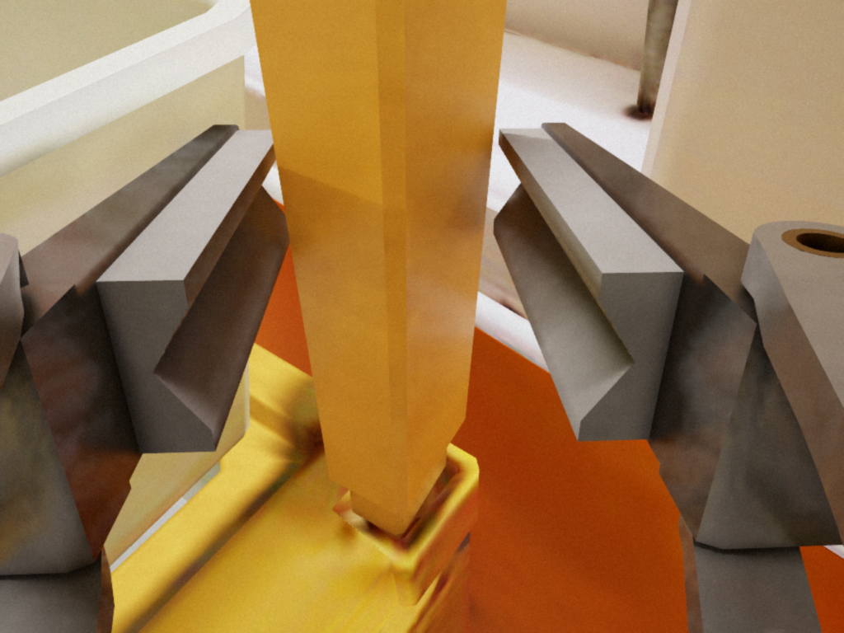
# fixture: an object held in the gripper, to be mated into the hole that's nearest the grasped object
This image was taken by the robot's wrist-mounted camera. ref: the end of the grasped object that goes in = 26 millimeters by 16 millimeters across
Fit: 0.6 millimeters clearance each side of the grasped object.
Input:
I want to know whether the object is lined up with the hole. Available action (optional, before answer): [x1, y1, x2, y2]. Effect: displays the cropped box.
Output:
[120, 153, 600, 633]
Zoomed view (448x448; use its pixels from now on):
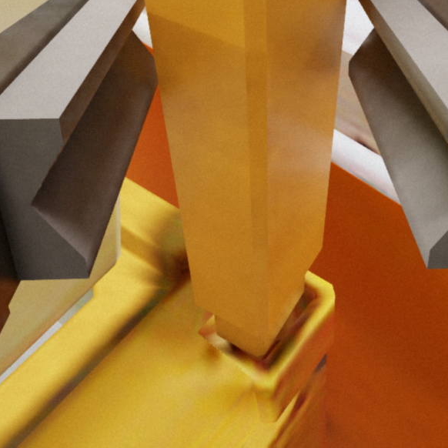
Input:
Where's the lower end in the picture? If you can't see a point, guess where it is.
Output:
(260, 309)
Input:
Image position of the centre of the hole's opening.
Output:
(267, 311)
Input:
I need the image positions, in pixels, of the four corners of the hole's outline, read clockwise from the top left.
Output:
(272, 264), (318, 292), (261, 364), (213, 330)
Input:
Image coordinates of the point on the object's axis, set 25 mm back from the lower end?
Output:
(259, 257)
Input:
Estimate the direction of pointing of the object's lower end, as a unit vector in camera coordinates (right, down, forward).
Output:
[-0.01, 0.71, 0.71]
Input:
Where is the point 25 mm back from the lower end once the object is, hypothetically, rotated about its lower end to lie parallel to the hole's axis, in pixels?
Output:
(254, 257)
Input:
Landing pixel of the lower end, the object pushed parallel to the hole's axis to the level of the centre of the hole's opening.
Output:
(261, 310)
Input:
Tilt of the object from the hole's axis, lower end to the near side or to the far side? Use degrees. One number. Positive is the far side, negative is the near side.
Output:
1
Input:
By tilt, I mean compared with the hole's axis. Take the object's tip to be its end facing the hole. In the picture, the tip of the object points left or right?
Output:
left
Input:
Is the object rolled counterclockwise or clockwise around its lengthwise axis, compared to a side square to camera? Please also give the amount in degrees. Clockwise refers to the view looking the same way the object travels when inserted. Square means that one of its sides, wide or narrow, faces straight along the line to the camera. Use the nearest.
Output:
32° clockwise
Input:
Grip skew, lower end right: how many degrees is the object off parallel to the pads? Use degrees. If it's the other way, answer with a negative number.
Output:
0
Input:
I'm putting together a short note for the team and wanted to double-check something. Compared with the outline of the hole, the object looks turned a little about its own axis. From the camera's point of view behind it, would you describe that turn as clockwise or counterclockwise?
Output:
Counterclockwise
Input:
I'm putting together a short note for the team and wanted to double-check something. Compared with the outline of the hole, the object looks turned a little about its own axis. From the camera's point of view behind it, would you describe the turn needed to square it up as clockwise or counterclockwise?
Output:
Clockwise
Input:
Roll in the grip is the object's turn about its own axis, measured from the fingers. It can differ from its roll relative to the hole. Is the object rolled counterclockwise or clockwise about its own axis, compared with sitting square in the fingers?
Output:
Clockwise
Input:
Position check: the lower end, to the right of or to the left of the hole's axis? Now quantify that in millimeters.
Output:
2 mm left
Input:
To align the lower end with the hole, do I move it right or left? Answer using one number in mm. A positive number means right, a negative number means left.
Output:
2
